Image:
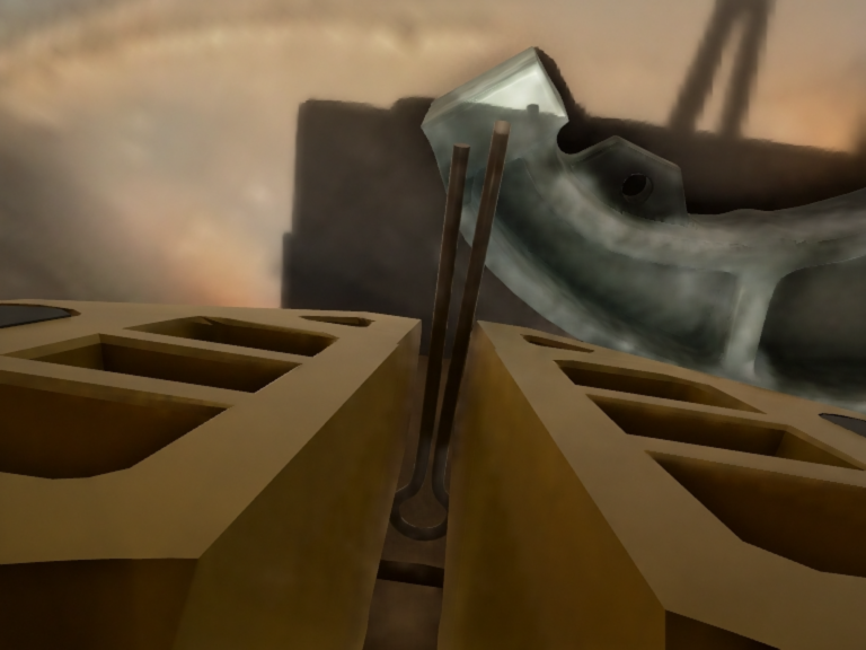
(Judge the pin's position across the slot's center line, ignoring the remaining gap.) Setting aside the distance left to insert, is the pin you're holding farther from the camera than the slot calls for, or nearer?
Farther
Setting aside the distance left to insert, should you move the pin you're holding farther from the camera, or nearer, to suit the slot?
Nearer
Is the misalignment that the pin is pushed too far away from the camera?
Yes
